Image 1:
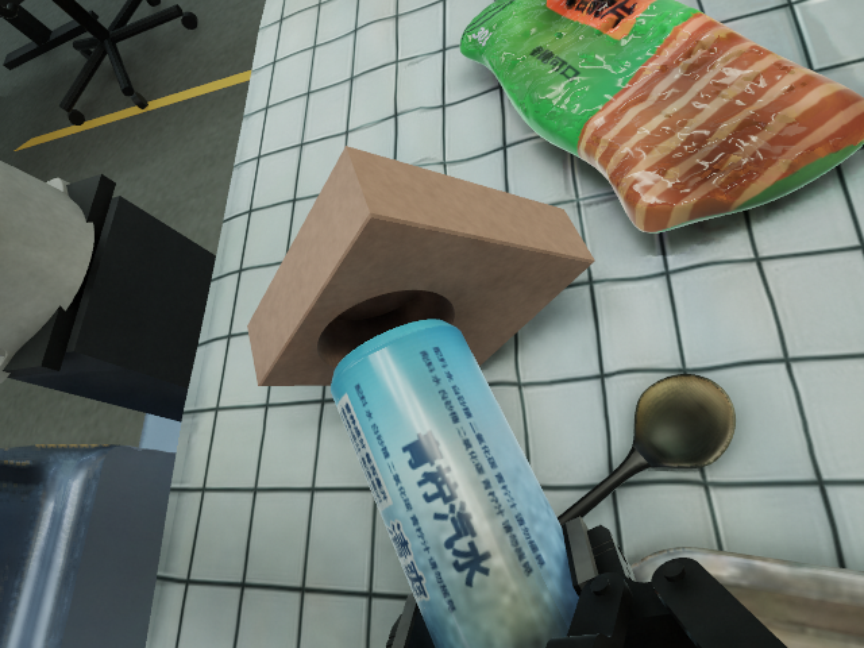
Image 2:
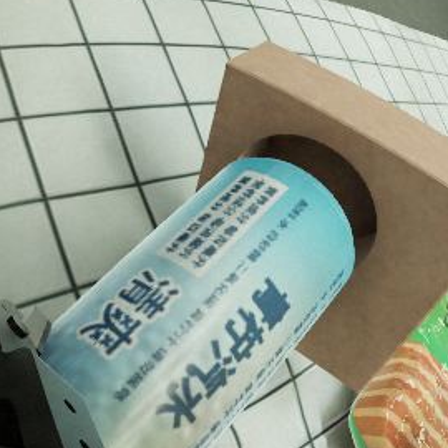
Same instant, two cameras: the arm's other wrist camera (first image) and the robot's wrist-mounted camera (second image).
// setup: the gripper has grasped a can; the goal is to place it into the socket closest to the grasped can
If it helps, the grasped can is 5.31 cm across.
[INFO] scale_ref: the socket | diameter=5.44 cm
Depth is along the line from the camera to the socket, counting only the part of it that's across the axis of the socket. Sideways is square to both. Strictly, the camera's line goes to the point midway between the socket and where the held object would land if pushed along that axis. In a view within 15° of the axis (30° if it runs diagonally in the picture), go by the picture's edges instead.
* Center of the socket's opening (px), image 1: (387, 334)
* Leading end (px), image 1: (391, 351)
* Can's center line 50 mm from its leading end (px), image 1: (449, 475)
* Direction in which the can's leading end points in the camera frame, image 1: [-0.42, -0.85, 0.32]
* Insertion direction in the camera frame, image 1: [-0.31, -0.82, 0.49]
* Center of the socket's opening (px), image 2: (300, 209)
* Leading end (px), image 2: (290, 219)
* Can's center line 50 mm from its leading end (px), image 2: (193, 322)
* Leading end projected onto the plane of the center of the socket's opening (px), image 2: (300, 207)
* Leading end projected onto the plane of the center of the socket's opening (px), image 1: (386, 334)
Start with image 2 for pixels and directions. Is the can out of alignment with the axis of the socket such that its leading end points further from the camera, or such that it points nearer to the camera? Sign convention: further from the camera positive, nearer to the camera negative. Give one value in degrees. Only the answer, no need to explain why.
-11.7
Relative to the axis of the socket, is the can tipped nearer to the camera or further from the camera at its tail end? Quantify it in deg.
Further, 11.7 deg
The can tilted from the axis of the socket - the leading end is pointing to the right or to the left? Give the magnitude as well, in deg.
Right, 1.2 deg
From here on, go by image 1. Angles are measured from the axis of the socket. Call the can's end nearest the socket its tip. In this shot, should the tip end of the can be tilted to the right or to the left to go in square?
It should be tilted to the right.
